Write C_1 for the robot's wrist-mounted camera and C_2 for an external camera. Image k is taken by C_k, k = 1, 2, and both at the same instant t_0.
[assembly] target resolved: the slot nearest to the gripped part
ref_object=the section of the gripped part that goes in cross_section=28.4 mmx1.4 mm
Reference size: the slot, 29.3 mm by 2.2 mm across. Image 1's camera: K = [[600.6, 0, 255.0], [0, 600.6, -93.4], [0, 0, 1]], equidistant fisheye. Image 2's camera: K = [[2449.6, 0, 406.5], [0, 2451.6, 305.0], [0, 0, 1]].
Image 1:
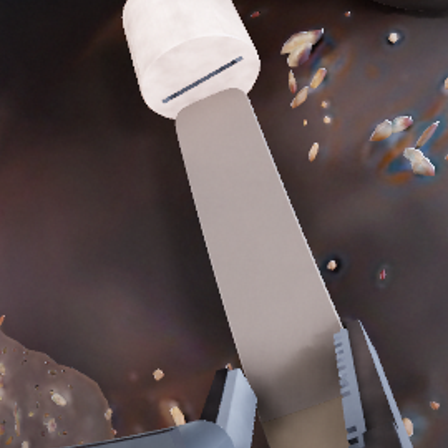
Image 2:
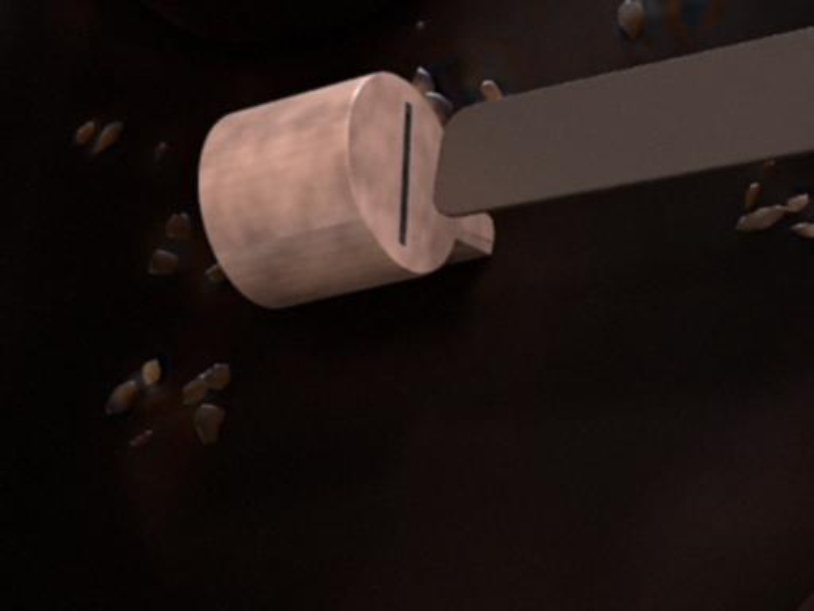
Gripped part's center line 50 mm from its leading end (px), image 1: (244, 214)
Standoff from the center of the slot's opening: 8.9 mm
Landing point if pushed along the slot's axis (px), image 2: (404, 174)
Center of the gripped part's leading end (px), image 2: (438, 165)
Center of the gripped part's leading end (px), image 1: (206, 97)
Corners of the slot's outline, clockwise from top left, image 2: (405, 112), (410, 116), (405, 234), (400, 231)

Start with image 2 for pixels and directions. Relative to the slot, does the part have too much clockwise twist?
Yes.

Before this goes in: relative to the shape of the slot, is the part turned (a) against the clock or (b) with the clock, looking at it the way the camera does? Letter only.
b
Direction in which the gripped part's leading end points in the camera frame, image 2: [-0.83, 0.14, 0.54]
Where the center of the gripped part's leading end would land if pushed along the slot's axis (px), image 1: (200, 80)
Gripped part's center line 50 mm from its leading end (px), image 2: (638, 124)

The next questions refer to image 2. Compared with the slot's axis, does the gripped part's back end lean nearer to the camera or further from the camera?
Nearer
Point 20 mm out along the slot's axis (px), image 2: (482, 153)

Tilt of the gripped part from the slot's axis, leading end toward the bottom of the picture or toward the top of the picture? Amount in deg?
Up, 2°

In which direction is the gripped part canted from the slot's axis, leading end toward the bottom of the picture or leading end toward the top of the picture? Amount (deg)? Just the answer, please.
Up, 2°
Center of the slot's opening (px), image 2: (405, 173)
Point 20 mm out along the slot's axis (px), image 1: (217, 120)
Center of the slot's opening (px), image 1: (201, 80)
